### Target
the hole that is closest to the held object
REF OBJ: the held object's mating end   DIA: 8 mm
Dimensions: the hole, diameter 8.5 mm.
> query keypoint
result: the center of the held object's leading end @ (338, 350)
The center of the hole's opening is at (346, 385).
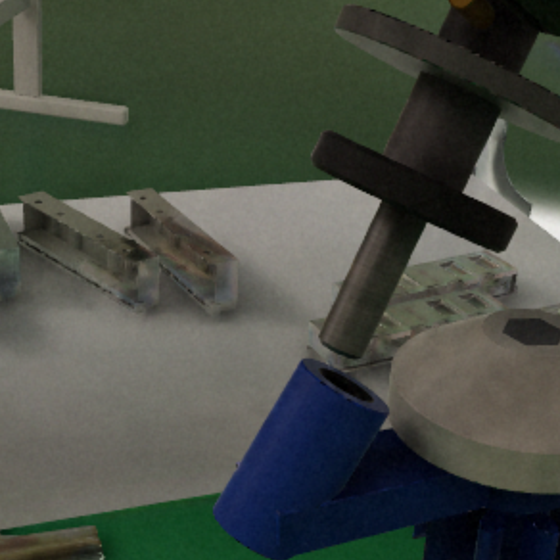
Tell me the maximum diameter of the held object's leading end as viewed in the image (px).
49
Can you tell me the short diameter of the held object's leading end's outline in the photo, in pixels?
7
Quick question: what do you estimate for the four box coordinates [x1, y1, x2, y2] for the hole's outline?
[323, 371, 369, 400]
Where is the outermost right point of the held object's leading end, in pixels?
(361, 361)
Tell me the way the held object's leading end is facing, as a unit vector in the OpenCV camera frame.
[-0.42, 0.89, 0.18]
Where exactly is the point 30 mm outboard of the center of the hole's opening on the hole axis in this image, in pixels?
(438, 226)
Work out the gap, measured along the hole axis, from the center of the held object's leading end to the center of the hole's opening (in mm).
5
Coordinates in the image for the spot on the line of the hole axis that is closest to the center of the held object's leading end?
(361, 359)
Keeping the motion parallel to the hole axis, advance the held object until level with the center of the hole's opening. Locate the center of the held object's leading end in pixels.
(323, 377)
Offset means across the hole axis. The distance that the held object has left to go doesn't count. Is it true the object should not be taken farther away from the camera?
No
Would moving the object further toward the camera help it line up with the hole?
No
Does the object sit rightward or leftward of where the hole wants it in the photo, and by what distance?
Leftward, 4 mm
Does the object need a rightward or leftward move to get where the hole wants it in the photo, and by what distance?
Rightward, 4 mm
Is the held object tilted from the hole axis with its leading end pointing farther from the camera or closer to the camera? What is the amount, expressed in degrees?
3° closer
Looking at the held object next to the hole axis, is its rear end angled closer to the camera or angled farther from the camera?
Farther
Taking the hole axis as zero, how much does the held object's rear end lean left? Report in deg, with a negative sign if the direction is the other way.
5
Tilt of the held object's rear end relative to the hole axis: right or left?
Left
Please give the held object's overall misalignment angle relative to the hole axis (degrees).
6
